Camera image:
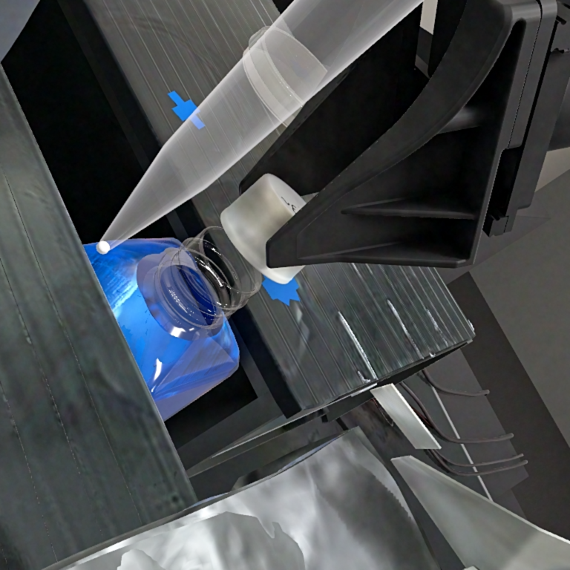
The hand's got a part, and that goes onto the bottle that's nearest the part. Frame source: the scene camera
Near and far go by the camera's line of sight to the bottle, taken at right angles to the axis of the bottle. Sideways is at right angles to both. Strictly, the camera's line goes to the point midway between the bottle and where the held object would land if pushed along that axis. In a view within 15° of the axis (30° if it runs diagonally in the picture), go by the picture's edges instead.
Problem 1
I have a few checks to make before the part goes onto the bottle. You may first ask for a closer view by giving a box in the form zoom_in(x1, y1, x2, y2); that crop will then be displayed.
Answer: zoom_in(140, 170, 320, 350)
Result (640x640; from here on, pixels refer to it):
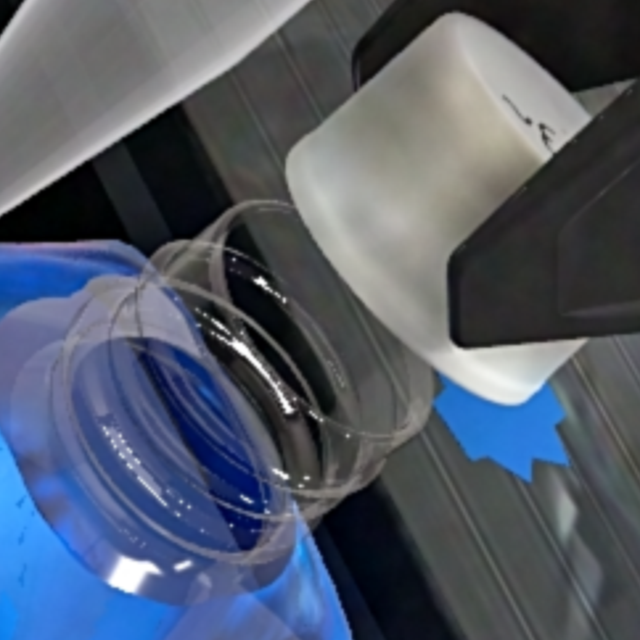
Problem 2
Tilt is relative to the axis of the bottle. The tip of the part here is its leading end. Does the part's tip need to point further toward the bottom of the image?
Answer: No
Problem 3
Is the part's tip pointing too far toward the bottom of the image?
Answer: Yes
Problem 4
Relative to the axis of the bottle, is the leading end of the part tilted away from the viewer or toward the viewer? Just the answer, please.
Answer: Toward
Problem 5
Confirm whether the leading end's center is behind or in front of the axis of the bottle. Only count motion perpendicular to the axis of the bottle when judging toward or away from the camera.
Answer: Behind
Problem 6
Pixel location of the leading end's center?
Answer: (409, 275)
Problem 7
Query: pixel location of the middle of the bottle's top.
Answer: (329, 318)
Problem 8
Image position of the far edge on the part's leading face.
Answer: (447, 247)
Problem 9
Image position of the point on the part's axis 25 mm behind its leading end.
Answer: (561, 134)
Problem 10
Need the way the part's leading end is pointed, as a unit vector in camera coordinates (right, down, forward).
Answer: [-0.71, 0.64, 0.30]
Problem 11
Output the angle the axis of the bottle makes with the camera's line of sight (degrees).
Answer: 57°
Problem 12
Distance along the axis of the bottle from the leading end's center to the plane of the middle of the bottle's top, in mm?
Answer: 5.1 mm
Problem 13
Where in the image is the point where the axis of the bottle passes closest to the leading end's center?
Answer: (358, 294)
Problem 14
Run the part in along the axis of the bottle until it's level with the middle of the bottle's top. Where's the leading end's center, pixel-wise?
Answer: (381, 298)
